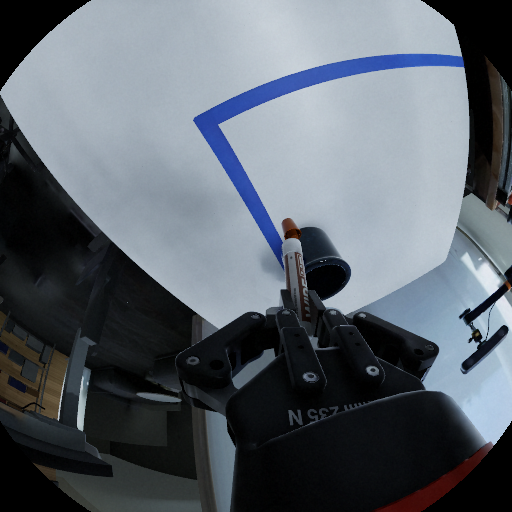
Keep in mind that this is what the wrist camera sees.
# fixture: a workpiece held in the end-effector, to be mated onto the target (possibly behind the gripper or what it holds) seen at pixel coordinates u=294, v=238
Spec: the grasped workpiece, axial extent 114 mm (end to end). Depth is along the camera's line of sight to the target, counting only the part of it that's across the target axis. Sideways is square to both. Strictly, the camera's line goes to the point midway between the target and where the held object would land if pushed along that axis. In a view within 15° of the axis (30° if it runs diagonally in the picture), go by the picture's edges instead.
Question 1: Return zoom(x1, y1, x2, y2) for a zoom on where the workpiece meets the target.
zoom(240, 200, 340, 300)
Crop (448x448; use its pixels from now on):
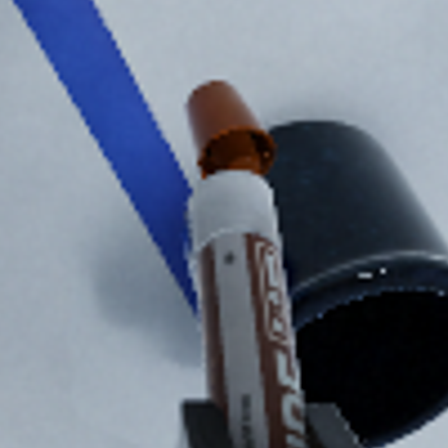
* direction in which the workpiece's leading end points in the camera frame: [0.02, -0.77, 0.64]
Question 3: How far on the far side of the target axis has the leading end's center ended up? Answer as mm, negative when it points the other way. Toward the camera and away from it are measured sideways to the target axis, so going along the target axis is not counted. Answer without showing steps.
-6.6
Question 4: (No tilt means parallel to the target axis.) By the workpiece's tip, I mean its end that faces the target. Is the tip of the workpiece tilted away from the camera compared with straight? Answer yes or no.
no
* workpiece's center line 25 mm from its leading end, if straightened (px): [262, 280]
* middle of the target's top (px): [243, 173]
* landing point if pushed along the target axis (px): [215, 161]
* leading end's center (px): [230, 199]
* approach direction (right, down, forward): [-0.13, -0.67, 0.73]
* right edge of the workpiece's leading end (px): [270, 188]
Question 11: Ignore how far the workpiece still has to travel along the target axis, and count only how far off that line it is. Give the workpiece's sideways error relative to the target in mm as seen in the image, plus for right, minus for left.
-4.9 mm
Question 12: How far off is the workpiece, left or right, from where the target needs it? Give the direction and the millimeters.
4.9 mm left
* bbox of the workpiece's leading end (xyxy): [188, 169, 271, 226]
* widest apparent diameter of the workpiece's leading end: 83 px
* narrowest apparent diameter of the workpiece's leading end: 57 px
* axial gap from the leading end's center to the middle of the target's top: 13.2 mm
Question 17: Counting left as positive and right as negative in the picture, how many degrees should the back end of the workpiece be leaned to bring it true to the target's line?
-10.8°
